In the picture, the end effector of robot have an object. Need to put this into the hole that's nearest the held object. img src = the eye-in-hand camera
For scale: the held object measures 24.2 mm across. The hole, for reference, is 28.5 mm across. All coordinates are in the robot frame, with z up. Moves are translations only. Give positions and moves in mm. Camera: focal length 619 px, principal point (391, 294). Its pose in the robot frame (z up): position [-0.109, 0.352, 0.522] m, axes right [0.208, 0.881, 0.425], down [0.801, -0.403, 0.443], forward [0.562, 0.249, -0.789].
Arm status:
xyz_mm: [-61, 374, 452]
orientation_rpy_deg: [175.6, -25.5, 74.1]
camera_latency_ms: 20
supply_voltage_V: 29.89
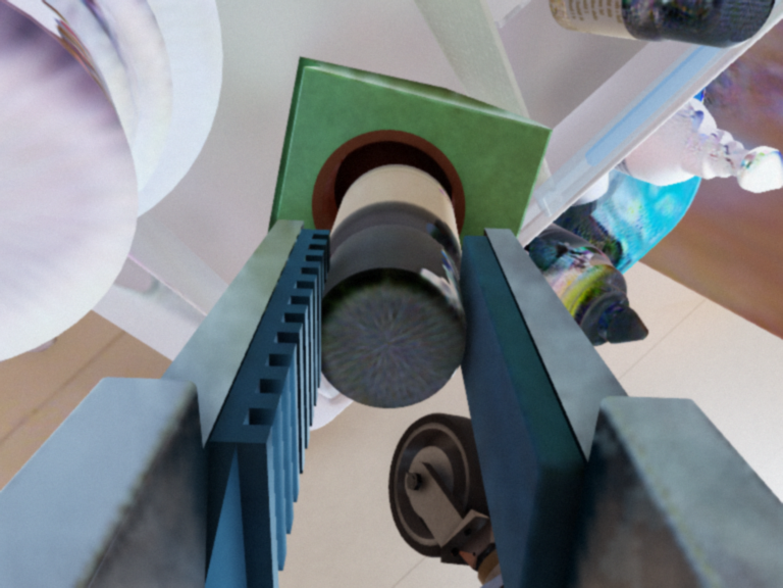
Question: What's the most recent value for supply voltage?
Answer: 29.89 V
